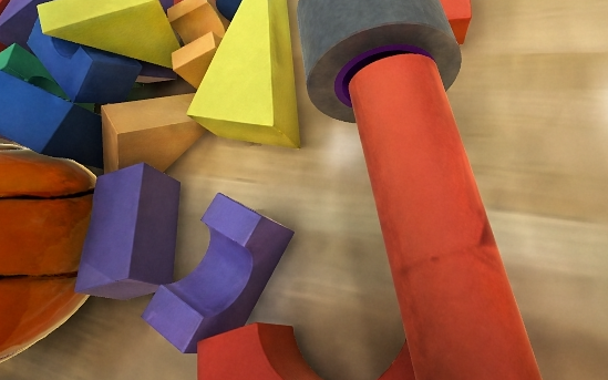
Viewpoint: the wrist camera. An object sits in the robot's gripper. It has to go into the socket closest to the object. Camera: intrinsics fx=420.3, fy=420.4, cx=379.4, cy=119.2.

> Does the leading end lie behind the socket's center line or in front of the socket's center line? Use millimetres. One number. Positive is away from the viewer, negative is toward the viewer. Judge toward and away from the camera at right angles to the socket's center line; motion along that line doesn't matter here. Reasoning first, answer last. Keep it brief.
Leading end at [392, 78], socket at [385, 80]
Gap along the axis ≈ 5.0 mm
Pushed straight in, it lands at [390, 69]
Its miss has a component of 9.8 px toward the viewer
Scale that way ≈ 1.42 px/mm
Offset = 9.8 / 1.42 = 6.9 mm
Answer: -6.9
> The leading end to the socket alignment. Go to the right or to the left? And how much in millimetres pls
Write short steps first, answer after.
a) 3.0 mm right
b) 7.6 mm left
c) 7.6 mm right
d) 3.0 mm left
Leading end at [392, 78], socket at [385, 80]
Gap along the axis ≈ 5.0 mm
Pushed straight in, it lands at [390, 69]
Its miss has a component of 7.0 px to the right
Scale that way ≈ 2.34 px/mm
Offset = 7.0 / 2.34 = 3.0 mm
Answer: d
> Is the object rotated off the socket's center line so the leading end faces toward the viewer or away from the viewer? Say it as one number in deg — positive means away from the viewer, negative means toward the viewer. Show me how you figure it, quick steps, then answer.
If it were straight, the object would be seen about 53° from end-on
It's seen about 63° from end-on
Its tail end leans 63 - 53 = 10° away from the viewer, so its leading end points toward the viewer
Answer: -10
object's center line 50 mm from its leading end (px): [424, 194]
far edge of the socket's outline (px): [392, 104]
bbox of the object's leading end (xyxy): [348, 52, 436, 100]
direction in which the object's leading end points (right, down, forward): [-0.23, -0.90, 0.38]
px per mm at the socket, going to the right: 2.3
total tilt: 9°
